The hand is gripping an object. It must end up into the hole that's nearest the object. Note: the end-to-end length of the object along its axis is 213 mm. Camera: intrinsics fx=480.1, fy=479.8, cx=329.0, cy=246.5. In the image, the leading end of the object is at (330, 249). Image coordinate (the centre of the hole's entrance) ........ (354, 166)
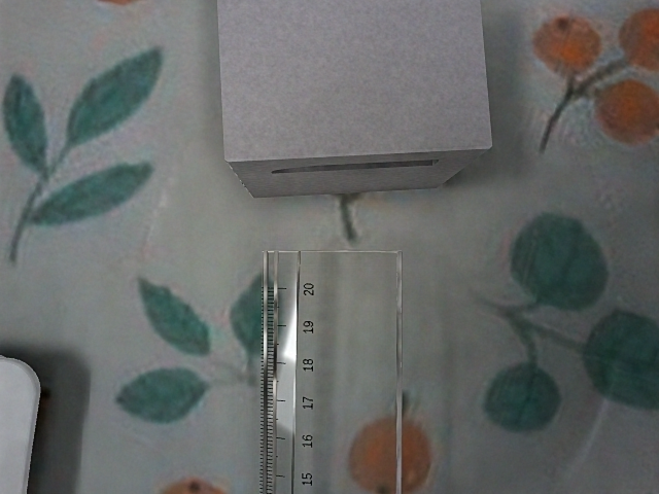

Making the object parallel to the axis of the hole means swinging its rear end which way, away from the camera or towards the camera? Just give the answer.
Towards
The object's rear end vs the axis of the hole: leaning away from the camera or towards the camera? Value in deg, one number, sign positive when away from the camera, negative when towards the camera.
3
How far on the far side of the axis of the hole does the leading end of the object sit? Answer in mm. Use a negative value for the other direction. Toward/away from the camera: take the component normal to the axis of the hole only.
8.4
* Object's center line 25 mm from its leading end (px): (330, 344)
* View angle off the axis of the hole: 77 degrees
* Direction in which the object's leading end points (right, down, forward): [0.00, -1.00, 0.02]
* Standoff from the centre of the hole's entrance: 19.8 mm
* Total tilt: 5 degrees
